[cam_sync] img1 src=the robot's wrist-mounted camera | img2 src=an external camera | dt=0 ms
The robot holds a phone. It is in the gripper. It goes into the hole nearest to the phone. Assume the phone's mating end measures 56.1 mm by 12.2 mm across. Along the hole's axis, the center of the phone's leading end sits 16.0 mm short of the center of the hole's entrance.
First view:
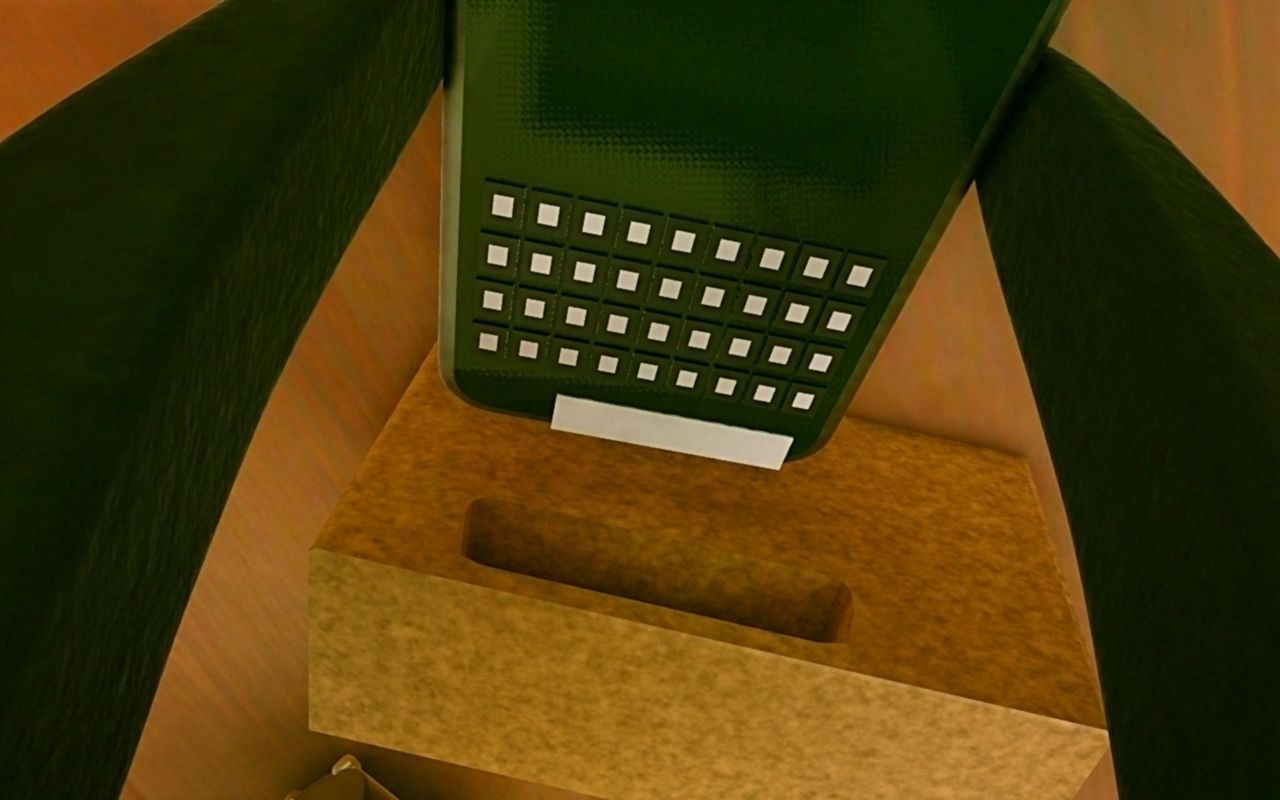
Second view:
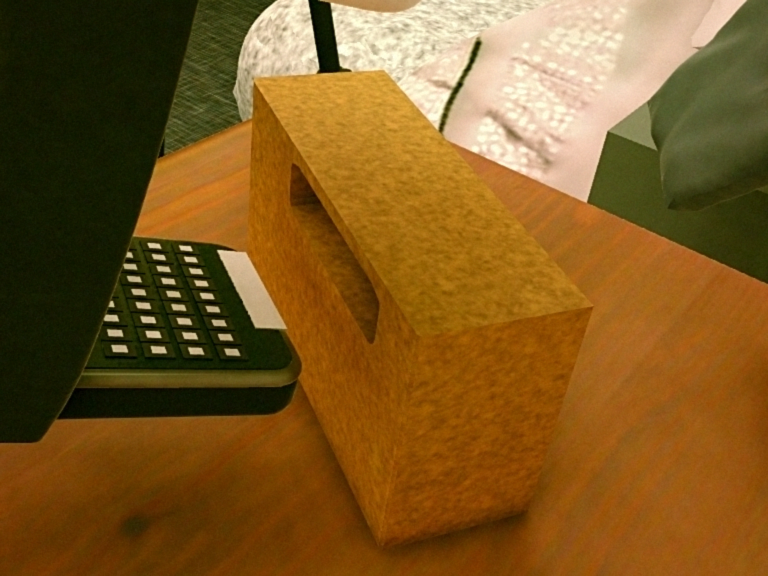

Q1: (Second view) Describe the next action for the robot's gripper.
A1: Tilt the phone's rear end 10° down in the image and 7° away from the camera, pivoting on its leading end. Twist it 5° clockwise, as seen from its rear end. Move the phone 14.8 mm up in the image and 1.8 mm towards the camera. Then slide it straight in.
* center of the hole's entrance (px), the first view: (656, 568)
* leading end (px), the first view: (634, 418)
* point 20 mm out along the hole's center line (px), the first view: (684, 460)
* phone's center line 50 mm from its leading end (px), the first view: (706, 116)
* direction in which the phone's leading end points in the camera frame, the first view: [-0.16, 0.67, 0.72]
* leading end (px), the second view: (269, 321)
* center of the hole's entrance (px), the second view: (329, 246)
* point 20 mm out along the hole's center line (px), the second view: (244, 257)
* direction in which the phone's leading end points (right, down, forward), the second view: [0.88, 0.04, 0.48]
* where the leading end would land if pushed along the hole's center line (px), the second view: (336, 310)
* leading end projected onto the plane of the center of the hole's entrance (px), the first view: (615, 501)
